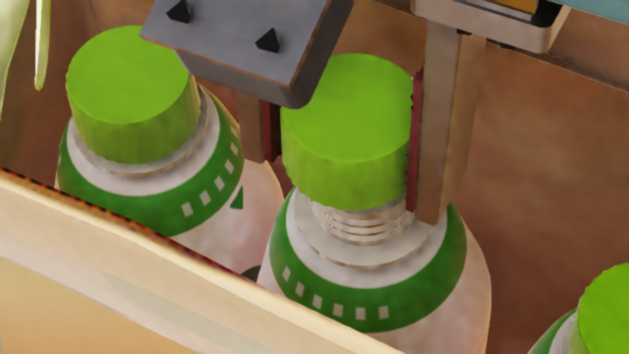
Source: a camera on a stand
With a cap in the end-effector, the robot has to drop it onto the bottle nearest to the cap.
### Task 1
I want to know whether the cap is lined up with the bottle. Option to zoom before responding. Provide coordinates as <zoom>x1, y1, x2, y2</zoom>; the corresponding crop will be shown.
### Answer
<zoom>200, 90, 460, 350</zoom>
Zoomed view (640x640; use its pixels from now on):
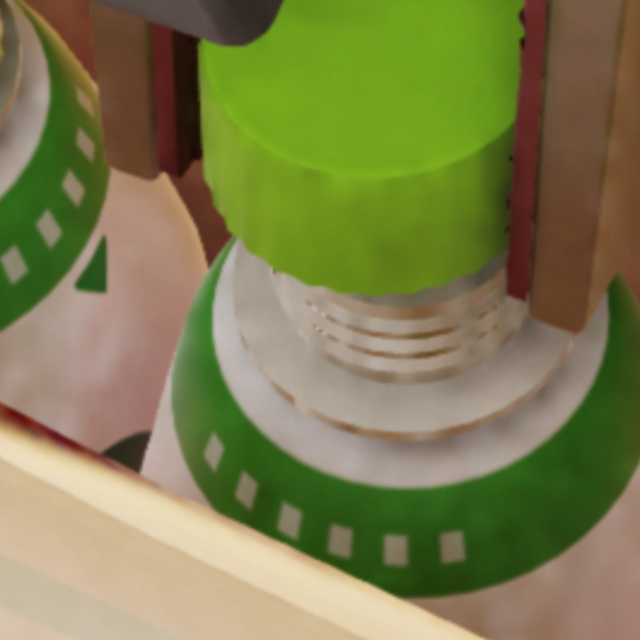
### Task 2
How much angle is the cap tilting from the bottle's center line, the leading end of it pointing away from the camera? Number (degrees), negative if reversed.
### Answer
-3
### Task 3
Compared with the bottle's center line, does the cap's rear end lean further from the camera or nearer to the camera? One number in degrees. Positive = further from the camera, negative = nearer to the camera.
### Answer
3
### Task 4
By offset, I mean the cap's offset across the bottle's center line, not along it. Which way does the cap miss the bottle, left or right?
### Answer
left
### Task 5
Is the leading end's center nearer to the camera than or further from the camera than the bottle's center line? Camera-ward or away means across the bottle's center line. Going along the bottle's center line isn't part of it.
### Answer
nearer
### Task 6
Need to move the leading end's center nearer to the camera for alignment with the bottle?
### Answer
no
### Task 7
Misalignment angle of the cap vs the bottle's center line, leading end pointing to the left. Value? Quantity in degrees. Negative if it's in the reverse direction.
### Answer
1
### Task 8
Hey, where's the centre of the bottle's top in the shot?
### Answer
[404, 194]
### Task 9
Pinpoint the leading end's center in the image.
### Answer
[378, 151]
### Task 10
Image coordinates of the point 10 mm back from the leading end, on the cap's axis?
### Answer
[376, 82]
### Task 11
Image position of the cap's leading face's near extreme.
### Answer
[385, 296]
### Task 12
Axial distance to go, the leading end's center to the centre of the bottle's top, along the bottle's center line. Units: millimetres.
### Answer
15.2 mm
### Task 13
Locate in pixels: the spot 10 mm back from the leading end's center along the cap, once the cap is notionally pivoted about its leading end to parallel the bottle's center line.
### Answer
[374, 87]
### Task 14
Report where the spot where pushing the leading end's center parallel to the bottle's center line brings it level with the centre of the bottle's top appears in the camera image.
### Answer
[383, 243]
